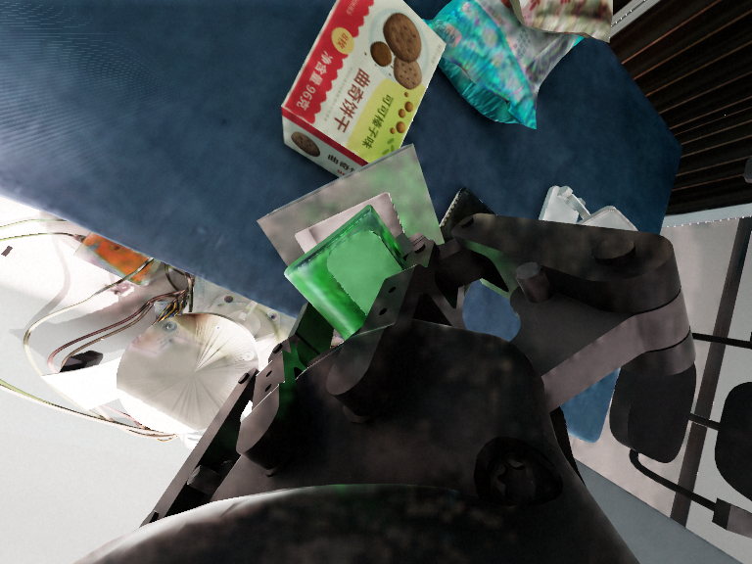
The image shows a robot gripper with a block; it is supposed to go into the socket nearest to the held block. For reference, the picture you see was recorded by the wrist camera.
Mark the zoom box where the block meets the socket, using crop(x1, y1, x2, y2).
crop(240, 140, 460, 360)
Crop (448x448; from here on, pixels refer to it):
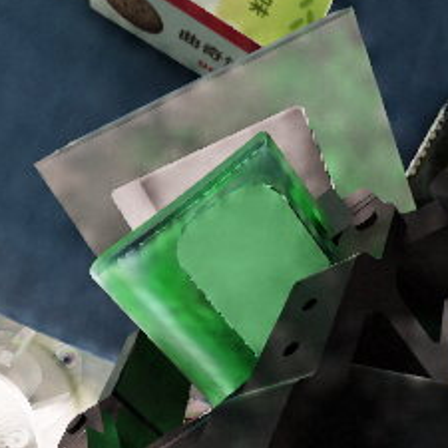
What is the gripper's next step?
Swing the block's back end 6.7° farther from the camera, pivoting on its leading end. Twist it 12.2° clockwise, as seen from its back end. Shift the block 5.5 mm closer to the camera. Then push it straight in.
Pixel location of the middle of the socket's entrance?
x=251, y=248
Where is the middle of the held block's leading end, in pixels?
x=249, y=279
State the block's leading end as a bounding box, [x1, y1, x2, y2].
[103, 127, 389, 402]
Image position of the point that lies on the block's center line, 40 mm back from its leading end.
x=242, y=337
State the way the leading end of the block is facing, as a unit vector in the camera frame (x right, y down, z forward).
[-0.01, -0.36, 0.93]
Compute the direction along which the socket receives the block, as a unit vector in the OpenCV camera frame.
[-0.03, -0.46, 0.89]
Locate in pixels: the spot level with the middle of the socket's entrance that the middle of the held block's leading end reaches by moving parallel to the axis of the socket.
x=250, y=263
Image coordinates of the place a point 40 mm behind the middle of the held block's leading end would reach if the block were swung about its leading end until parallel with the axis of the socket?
x=246, y=353
